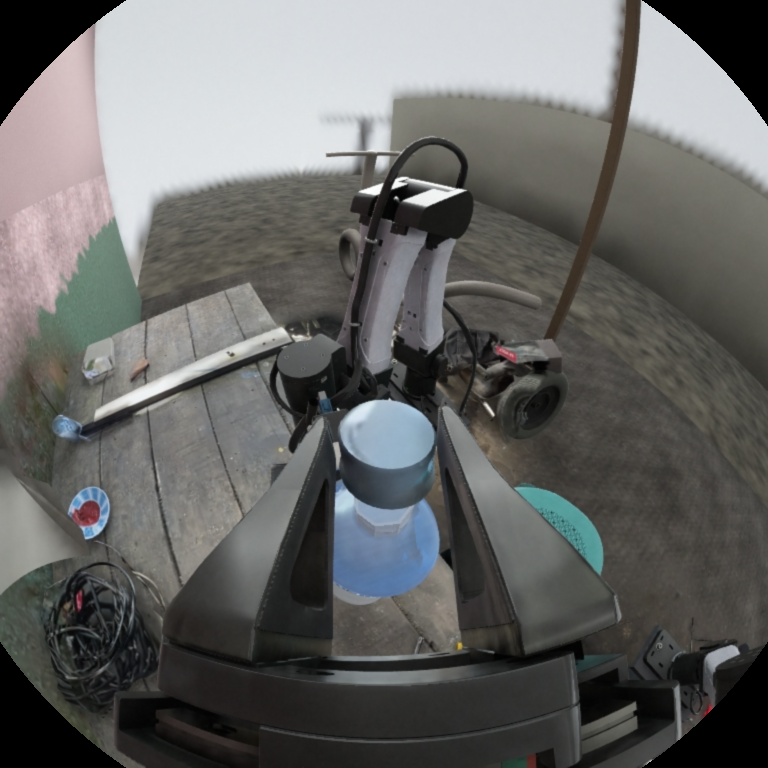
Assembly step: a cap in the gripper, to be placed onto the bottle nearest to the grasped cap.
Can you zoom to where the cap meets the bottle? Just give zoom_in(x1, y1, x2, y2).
zoom_in(280, 380, 480, 580)
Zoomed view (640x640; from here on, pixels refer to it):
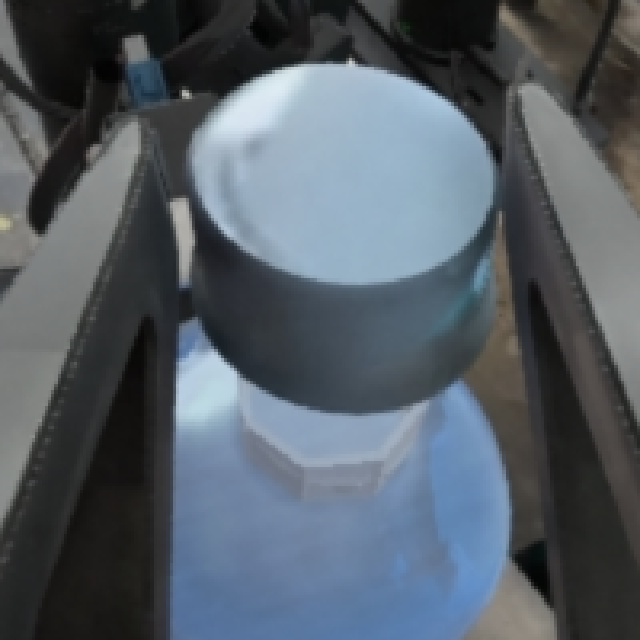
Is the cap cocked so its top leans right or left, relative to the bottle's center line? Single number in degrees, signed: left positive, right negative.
+1
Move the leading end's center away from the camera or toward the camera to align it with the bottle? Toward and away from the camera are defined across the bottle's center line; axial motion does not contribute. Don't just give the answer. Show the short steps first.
Leading end at (343, 284), bottle at (333, 378)
Gap along the axis ≈ 35.5 mm
Pushed straight on, it lands at (327, 405)
Its miss has a component of 28.1 px toward the camera
Scale that way ≈ 6.35 px/mm
Offset = 28.1 / 6.35 = 4.4 mm
Answer: Away
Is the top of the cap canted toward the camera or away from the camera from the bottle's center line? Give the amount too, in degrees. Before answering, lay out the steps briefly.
If it were straight, the cap would be seen about 30° from end-on
It's seen about 35° from end-on
Its top leans 35 - 30 = 5° away from the camera, so its leading end points toward the camera
Answer: Away, 5°
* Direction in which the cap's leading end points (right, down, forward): [-0.05, 0.77, 0.64]
